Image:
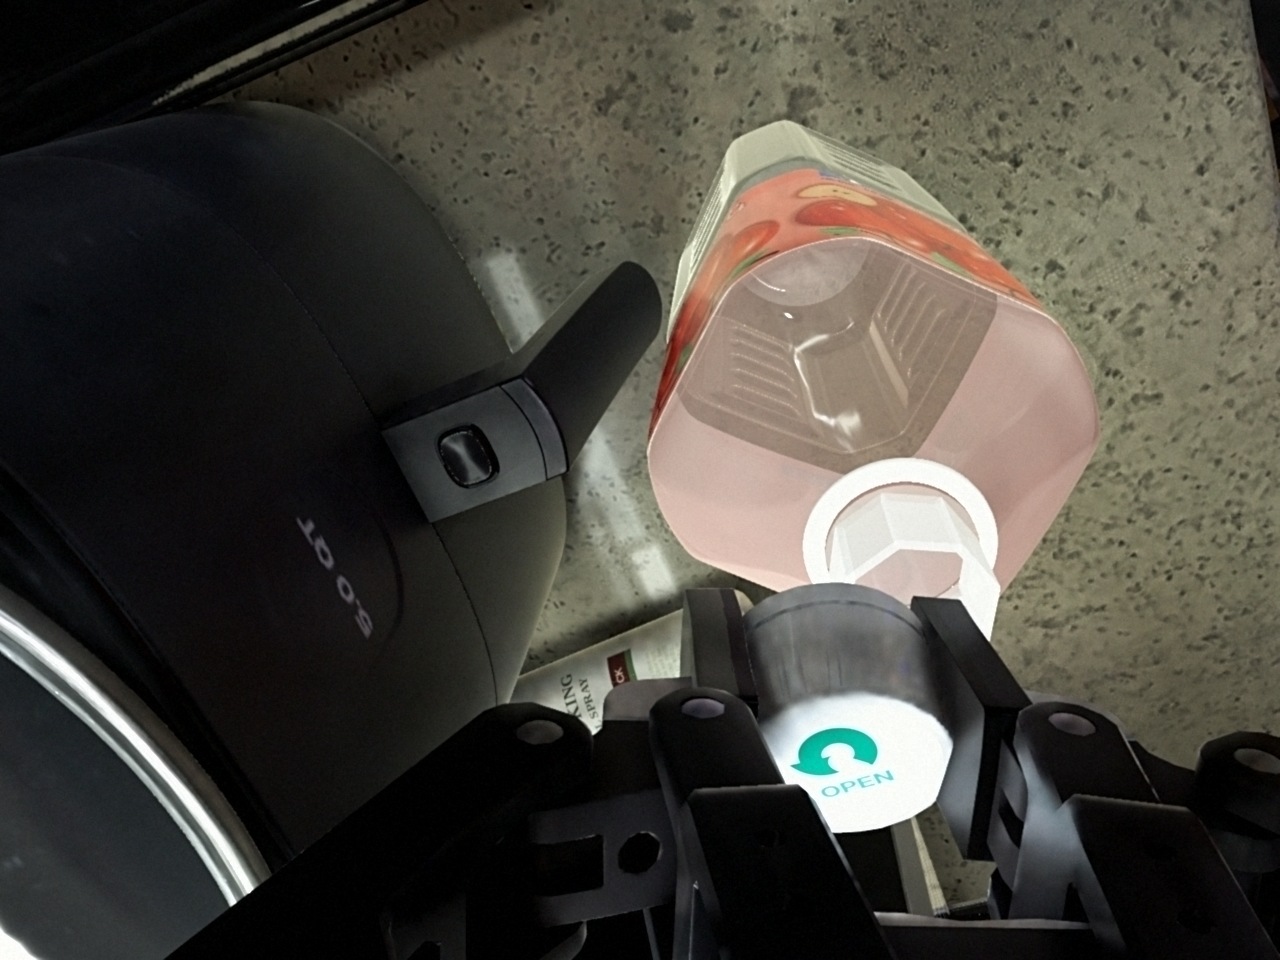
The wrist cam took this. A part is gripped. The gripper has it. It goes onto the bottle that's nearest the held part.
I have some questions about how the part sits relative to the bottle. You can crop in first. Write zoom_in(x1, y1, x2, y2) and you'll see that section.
zoom_in(570, 390, 1140, 960)
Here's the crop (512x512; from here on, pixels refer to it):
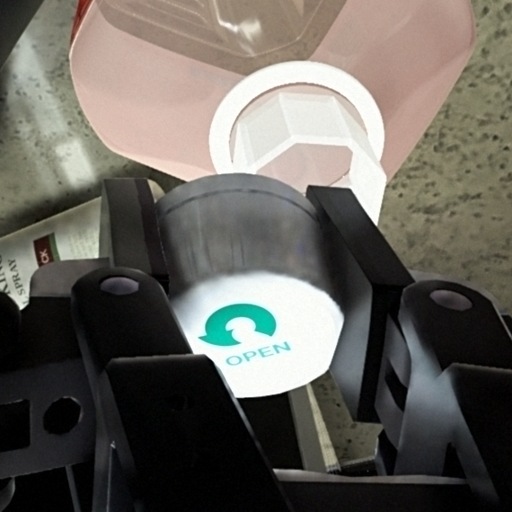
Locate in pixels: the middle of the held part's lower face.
(228, 241)
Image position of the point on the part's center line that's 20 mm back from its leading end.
(243, 336)
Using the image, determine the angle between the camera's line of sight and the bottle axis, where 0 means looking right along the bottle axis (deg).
32 degrees
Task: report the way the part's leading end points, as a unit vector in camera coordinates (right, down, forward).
[0.03, -0.59, 0.81]
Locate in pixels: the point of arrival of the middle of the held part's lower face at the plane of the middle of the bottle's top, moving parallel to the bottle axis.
(225, 220)
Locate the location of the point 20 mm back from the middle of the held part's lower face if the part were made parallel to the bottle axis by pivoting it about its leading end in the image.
(241, 315)
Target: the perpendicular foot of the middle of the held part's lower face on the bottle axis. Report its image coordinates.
(319, 217)
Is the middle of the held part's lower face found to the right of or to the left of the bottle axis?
Left
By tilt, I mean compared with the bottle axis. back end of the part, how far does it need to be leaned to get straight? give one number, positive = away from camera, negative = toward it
-12°
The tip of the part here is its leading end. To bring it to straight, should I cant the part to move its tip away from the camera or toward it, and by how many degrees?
Tip away from the camera, 12°
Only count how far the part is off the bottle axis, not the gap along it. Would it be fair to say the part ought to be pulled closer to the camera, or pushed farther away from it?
pulled
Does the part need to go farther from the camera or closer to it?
Closer to the camera, by 1 mm.
